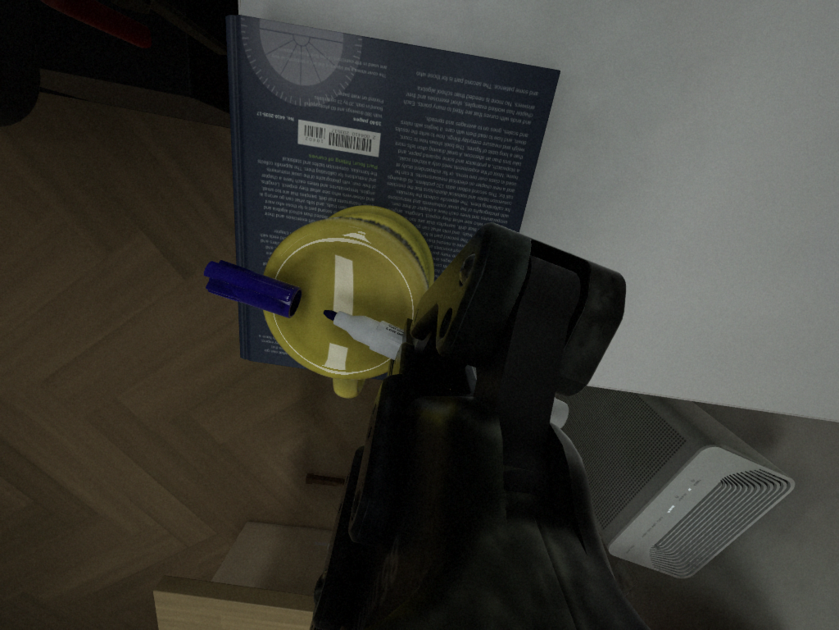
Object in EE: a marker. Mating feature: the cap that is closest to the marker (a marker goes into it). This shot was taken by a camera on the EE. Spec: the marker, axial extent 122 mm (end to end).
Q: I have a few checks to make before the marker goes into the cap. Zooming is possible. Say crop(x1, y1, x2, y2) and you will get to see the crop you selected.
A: crop(270, 250, 380, 360)
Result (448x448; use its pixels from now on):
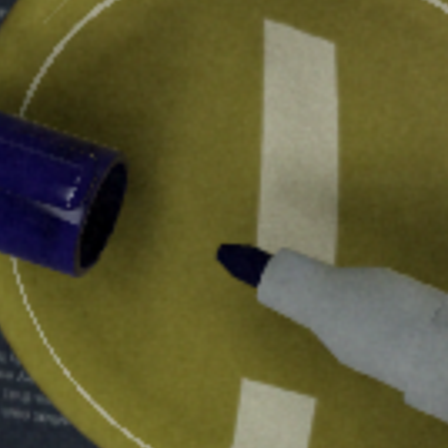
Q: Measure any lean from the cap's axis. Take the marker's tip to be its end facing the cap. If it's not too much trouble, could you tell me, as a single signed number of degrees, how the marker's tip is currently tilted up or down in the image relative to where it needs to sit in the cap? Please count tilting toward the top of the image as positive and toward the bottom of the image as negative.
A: +5°
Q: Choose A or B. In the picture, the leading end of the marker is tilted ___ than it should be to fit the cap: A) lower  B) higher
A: B
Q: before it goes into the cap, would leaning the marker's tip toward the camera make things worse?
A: no
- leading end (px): (216, 250)
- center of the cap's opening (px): (103, 215)
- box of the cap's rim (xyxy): [78, 161, 126, 268]
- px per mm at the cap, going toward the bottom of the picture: 8.6
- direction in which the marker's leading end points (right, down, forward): [-0.92, -0.39, 0.08]
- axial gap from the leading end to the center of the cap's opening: 13 mm
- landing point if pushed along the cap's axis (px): (107, 213)
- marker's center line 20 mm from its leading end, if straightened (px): (377, 303)
